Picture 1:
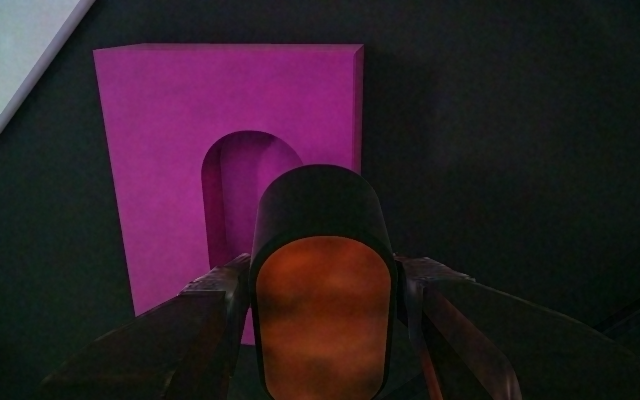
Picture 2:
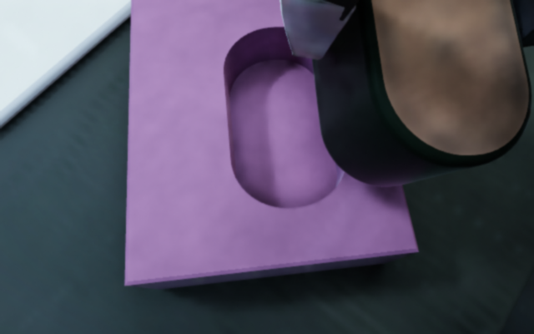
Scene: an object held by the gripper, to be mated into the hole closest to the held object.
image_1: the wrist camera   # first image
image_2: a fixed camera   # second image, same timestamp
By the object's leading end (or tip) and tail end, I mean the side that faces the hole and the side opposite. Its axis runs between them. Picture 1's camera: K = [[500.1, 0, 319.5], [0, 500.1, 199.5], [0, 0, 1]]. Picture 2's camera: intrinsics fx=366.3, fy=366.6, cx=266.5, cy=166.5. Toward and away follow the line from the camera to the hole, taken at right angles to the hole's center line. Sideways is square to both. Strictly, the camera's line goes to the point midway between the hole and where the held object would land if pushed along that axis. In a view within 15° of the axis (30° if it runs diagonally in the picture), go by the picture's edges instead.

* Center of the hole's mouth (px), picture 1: [256, 226]
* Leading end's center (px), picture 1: [319, 257]
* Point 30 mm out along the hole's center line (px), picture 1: [229, 265]
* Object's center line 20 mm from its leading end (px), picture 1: [322, 301]
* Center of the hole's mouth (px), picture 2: [282, 108]
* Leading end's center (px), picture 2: [370, 72]
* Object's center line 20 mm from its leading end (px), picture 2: [408, 37]
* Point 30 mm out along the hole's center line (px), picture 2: [284, 53]
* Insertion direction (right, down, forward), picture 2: [0.02, 0.34, 0.94]
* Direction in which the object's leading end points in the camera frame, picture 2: [-0.19, 0.18, 0.97]
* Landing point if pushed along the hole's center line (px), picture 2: [357, 104]
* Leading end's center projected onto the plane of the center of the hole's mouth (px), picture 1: [327, 233]
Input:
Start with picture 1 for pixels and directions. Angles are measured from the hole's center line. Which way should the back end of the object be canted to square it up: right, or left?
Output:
It should be canted left.
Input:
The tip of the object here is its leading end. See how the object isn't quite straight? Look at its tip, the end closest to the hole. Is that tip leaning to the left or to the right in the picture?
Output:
Left
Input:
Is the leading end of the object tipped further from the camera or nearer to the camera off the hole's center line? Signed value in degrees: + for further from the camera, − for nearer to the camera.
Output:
-5
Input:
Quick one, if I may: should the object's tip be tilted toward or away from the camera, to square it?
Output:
Away
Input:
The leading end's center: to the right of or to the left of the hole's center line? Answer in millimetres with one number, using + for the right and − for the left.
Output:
24
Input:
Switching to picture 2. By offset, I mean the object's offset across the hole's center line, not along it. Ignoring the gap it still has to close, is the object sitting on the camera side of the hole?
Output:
No
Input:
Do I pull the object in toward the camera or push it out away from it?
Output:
Pull it in toward the camera, 8 mm.
